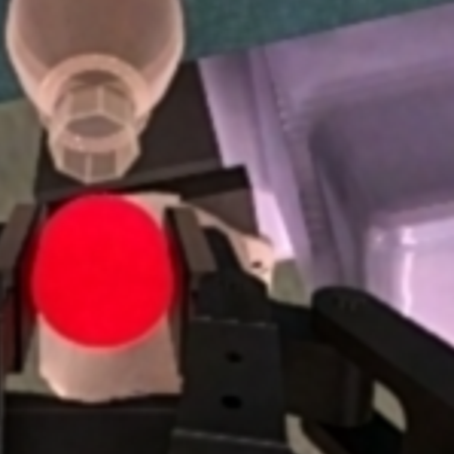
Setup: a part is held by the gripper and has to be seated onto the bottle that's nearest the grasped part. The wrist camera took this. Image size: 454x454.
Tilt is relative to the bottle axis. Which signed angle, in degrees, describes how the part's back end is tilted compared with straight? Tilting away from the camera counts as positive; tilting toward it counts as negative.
-17°
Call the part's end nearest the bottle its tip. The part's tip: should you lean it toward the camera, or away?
toward
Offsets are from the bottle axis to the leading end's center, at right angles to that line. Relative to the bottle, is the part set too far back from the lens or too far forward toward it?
Too far back from the lens, 7.5 mm.
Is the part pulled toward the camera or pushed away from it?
pushed
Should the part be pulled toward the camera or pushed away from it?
pulled
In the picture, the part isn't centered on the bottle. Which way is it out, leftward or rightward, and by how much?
Rightward, 2.7 mm
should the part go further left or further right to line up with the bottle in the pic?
further left
